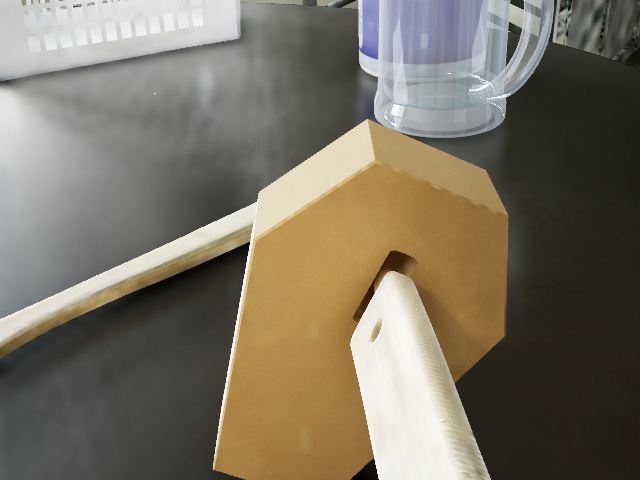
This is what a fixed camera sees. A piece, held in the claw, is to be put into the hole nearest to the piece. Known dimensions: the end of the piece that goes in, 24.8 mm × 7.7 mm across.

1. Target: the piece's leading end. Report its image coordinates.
[379, 308]
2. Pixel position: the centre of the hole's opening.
[384, 290]
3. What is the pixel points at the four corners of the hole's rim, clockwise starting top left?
[391, 248], [419, 259], [377, 330], [350, 320]
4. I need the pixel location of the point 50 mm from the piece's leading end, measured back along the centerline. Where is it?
[404, 405]
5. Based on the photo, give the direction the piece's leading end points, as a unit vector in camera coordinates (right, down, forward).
[-0.03, -0.31, 0.95]
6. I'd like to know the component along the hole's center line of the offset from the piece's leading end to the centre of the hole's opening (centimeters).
0.81 cm
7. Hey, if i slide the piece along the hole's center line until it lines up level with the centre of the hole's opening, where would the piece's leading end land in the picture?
[377, 292]
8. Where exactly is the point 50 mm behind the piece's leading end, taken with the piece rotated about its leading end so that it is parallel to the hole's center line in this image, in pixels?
[399, 442]
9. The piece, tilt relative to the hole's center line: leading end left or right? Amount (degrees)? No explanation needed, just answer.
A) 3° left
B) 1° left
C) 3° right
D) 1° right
A
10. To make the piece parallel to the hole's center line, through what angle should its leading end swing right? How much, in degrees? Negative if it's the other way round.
3
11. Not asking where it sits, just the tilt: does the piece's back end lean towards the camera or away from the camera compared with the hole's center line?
Towards
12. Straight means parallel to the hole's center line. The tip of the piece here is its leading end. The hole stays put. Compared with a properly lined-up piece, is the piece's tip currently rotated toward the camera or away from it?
The tip is rotated 11° away from the camera.
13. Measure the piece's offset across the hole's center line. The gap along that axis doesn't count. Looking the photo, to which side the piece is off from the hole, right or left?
Left
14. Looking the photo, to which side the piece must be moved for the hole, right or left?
Right
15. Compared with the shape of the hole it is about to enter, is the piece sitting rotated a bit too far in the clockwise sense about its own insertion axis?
Yes
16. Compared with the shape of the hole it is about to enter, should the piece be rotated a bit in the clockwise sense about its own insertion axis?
No
